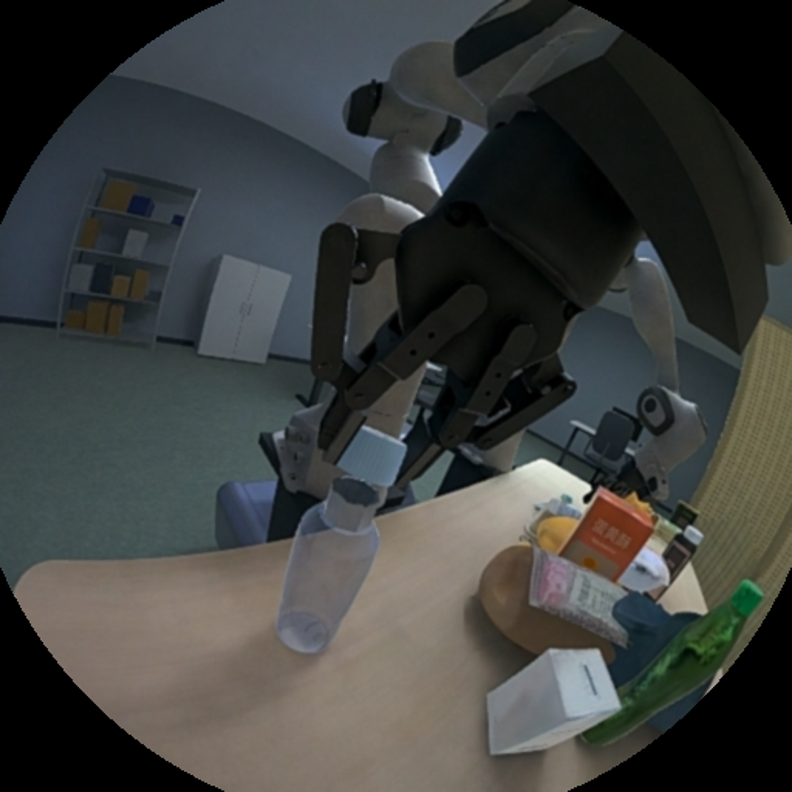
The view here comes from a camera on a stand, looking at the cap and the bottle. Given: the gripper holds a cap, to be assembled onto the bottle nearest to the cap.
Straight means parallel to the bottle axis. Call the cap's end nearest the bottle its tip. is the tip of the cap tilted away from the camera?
no
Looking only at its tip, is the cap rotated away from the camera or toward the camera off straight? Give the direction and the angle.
Toward the camera, 16°
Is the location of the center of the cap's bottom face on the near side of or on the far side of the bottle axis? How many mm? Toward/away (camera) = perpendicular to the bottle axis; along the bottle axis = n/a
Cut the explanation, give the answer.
0.7 mm to the near side
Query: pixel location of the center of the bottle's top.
(356, 490)
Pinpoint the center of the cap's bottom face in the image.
(362, 472)
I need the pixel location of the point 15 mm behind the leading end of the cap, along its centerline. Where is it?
(374, 446)
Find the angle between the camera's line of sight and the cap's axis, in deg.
78
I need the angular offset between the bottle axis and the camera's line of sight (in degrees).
58
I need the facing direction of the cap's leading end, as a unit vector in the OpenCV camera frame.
[-0.40, 0.91, -0.07]
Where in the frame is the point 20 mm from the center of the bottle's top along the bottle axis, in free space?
(367, 460)
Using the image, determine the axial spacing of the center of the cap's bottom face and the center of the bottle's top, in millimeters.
12.7
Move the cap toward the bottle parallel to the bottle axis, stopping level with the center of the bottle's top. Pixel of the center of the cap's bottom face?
(355, 491)
